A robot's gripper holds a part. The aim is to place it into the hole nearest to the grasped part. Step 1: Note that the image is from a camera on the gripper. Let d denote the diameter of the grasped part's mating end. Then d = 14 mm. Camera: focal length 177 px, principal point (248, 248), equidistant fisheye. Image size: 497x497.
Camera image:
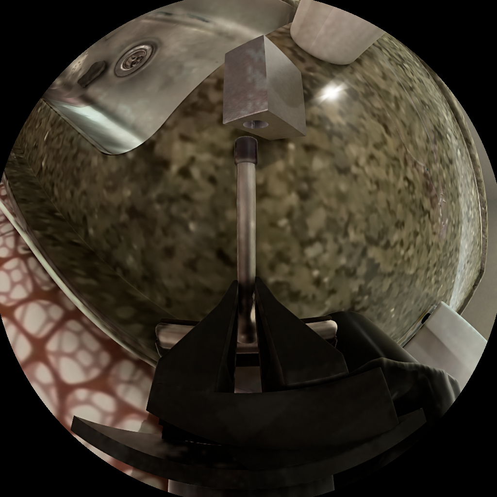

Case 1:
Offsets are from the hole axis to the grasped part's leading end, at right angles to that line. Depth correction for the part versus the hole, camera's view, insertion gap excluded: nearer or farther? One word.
nearer
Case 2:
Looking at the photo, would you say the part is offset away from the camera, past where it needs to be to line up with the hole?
Yes
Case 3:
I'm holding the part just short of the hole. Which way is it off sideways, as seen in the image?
Left.
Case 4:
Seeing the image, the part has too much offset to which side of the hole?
The left
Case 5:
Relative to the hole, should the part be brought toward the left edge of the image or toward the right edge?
It should be brought toward the right edge.
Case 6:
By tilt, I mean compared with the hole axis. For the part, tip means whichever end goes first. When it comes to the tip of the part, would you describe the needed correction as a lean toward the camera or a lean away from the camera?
Toward
